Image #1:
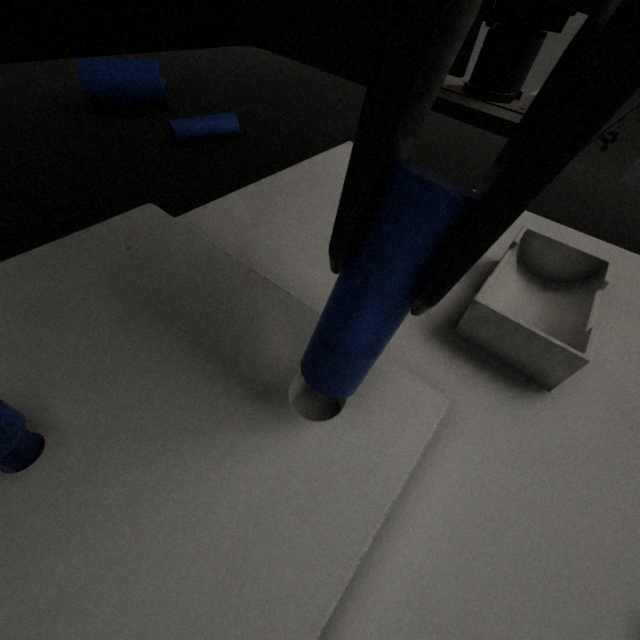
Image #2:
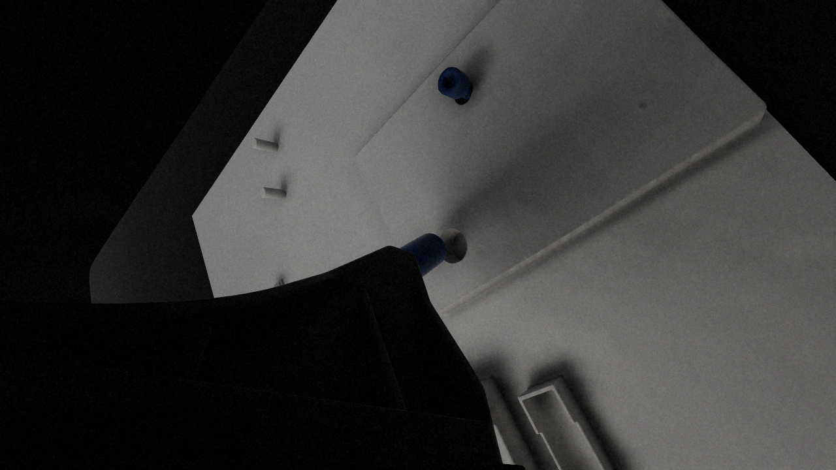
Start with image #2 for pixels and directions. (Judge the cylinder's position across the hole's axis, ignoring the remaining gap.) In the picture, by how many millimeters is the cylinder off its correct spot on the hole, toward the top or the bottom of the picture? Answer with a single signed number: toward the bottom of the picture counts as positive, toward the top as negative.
+1.1 mm
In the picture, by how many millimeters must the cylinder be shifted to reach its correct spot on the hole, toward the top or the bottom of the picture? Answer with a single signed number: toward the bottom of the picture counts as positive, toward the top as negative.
-1.1 mm
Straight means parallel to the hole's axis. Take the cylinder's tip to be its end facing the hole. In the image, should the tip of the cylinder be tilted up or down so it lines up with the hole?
down
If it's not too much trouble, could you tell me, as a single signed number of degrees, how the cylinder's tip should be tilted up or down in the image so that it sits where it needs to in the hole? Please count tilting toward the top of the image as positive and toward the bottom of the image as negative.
-17°
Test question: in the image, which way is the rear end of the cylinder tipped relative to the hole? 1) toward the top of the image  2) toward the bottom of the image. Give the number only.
2
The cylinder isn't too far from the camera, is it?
Yes, it is.
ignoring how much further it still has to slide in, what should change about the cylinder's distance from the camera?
make it closer
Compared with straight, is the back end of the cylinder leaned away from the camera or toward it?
Toward the camera
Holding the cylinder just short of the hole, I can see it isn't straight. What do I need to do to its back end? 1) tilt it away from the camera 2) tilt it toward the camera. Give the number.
1
